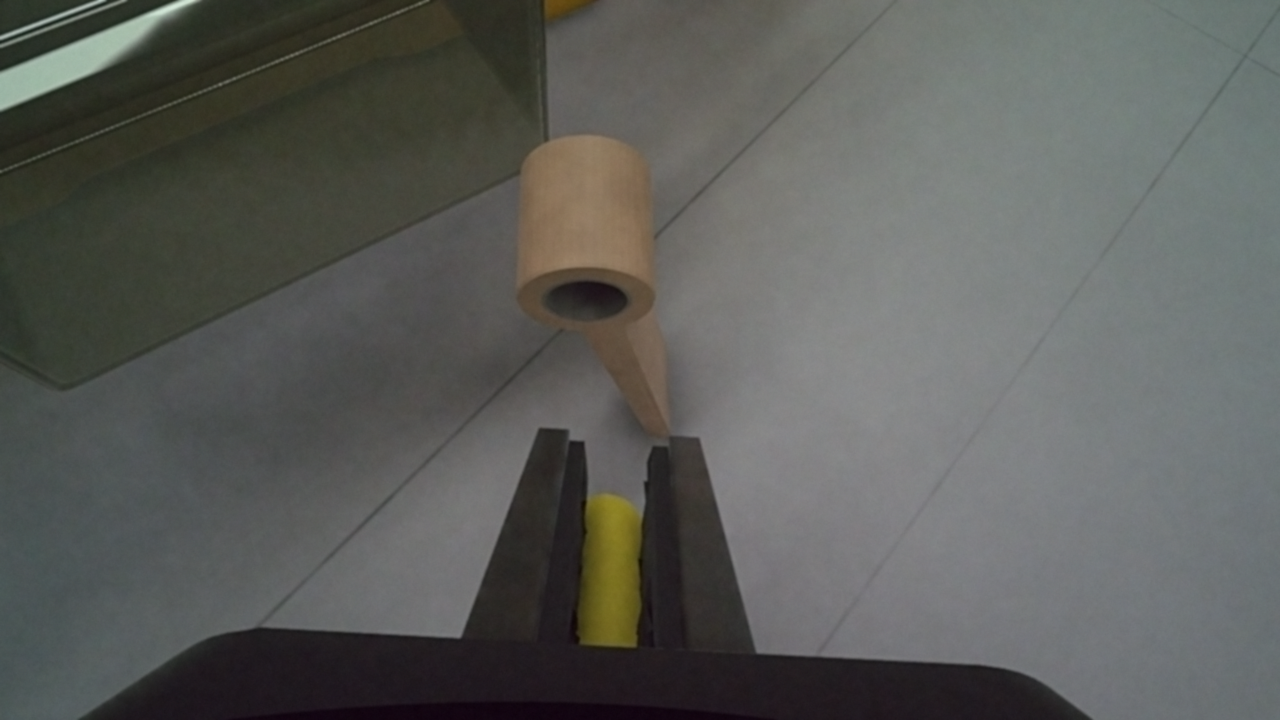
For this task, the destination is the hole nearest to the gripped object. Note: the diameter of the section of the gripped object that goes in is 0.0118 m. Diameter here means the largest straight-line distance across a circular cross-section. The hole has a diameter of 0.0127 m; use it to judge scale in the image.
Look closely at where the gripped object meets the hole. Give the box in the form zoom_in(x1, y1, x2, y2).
zoom_in(310, 190, 830, 710)
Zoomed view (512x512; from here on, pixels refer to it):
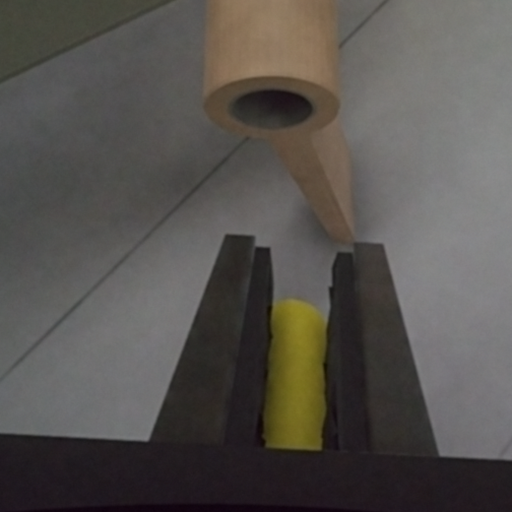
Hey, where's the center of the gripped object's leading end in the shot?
(290, 302)
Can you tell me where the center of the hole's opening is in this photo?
(272, 109)
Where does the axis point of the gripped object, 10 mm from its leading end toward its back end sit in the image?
(291, 371)
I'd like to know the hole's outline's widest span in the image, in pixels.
81
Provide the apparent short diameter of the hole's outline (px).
38
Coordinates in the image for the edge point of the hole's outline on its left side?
(231, 109)
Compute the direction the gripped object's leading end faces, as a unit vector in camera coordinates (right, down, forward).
[-0.04, -0.85, 0.53]
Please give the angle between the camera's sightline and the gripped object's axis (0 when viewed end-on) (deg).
68
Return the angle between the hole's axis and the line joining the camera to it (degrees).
62
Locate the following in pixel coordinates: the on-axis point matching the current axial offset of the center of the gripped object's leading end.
(272, 300)
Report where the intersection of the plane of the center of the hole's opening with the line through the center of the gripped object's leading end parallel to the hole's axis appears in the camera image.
(288, 114)
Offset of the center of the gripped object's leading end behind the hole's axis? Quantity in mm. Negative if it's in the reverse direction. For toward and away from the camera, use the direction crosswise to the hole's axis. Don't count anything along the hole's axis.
2
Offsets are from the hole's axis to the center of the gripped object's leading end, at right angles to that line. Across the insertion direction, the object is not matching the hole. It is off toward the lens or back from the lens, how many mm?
Back from the lens, 2 mm.
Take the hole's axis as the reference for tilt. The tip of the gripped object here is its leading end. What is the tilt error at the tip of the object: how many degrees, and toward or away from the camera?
8° away from the camera
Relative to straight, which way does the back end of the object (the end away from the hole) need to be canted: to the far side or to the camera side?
Far side
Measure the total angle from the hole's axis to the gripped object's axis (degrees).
8
